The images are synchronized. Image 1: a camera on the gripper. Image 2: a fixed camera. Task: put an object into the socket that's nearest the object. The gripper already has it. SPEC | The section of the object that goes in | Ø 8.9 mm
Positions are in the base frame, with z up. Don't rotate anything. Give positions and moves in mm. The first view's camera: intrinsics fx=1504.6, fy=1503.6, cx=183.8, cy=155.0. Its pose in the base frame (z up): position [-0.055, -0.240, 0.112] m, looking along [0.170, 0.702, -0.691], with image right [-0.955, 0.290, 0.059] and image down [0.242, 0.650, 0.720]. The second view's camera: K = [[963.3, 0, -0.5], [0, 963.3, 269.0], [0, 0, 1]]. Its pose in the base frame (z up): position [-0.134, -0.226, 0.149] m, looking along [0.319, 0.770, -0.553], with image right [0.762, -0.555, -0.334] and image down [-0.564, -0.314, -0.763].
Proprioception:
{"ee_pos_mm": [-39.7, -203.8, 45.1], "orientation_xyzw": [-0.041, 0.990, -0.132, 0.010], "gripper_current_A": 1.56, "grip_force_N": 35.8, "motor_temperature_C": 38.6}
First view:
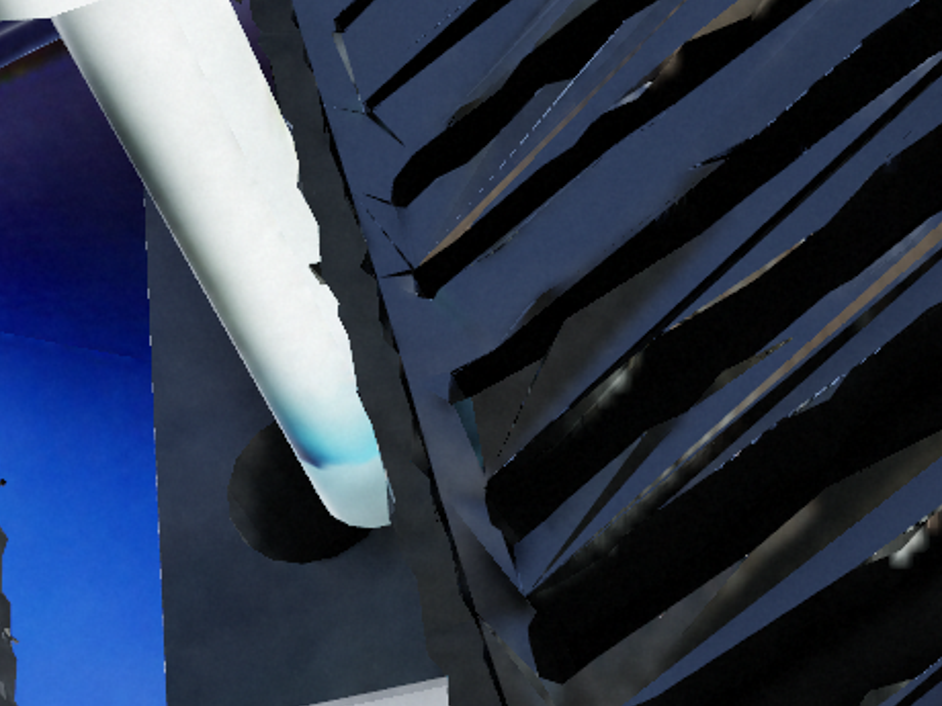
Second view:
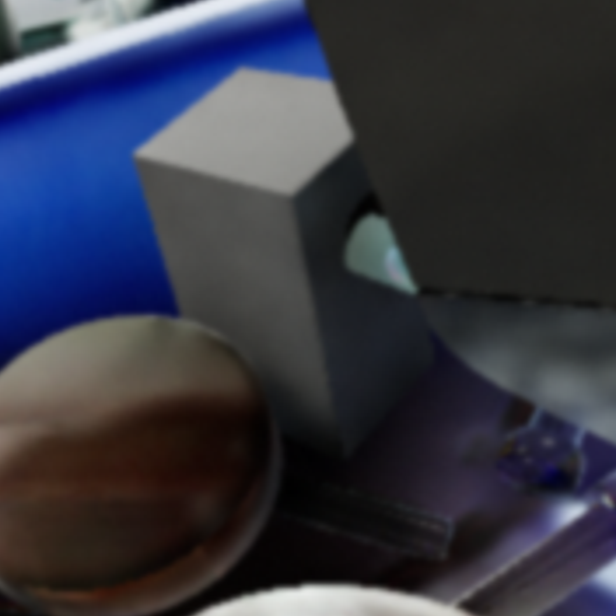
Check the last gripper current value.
1.56 A
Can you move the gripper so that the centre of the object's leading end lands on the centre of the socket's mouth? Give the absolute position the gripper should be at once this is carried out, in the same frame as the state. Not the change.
[-34.2, -200.7, 42.7]
